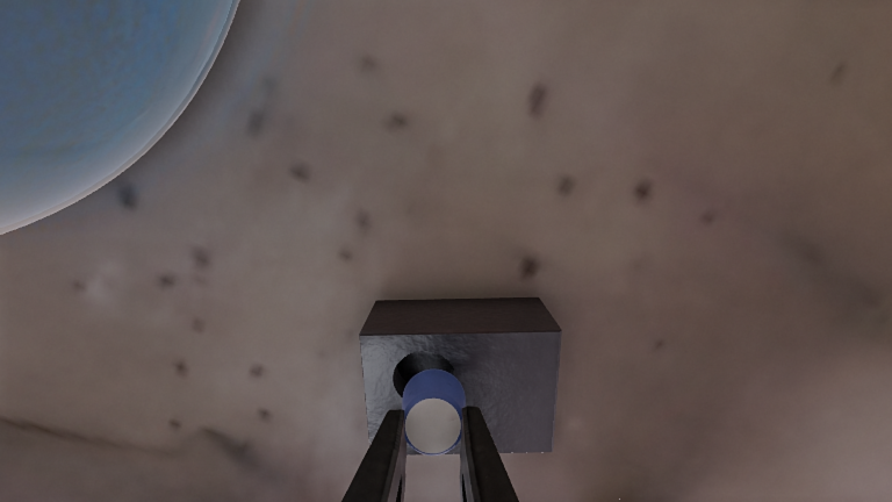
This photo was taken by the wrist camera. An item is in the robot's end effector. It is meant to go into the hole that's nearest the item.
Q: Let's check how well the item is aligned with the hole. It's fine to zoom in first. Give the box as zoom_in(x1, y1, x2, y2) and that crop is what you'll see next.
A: zoom_in(380, 300, 540, 460)
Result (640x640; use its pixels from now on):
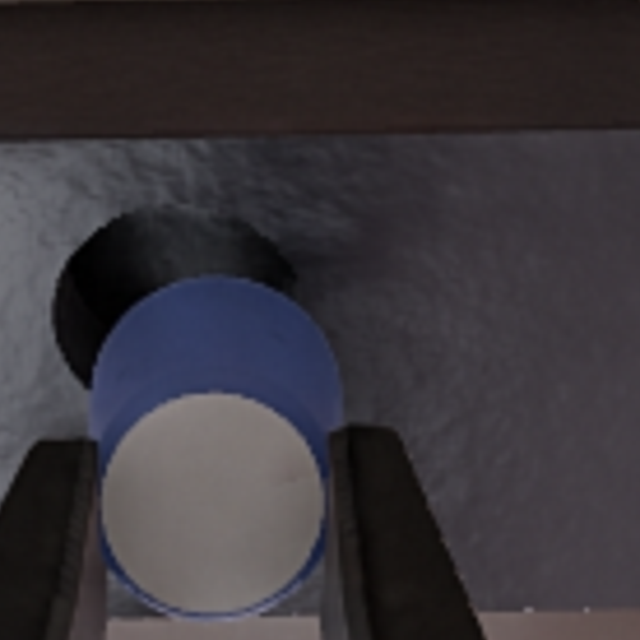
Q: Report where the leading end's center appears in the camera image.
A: [216, 398]
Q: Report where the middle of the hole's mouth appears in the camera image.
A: [177, 317]
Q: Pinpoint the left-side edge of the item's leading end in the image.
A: [90, 391]
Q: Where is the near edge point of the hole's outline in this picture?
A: [185, 205]
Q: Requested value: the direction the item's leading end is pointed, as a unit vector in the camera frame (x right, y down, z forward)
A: [-0.02, -0.02, 1.00]
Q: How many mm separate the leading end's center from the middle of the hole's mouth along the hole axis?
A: 7.1 mm
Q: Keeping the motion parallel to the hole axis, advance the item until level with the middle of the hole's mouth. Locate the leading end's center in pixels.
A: [218, 341]
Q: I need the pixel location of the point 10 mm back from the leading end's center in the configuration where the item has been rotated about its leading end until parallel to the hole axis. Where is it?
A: [211, 493]
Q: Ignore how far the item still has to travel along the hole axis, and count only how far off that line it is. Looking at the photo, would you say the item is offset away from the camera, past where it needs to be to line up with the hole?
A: Yes
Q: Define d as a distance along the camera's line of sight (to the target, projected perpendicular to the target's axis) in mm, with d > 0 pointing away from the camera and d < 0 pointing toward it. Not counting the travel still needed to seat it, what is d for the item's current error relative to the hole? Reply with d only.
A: 2.0
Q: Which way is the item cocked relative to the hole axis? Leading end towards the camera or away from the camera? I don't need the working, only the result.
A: Away
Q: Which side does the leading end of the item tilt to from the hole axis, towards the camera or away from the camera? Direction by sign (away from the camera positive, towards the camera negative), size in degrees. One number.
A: +14
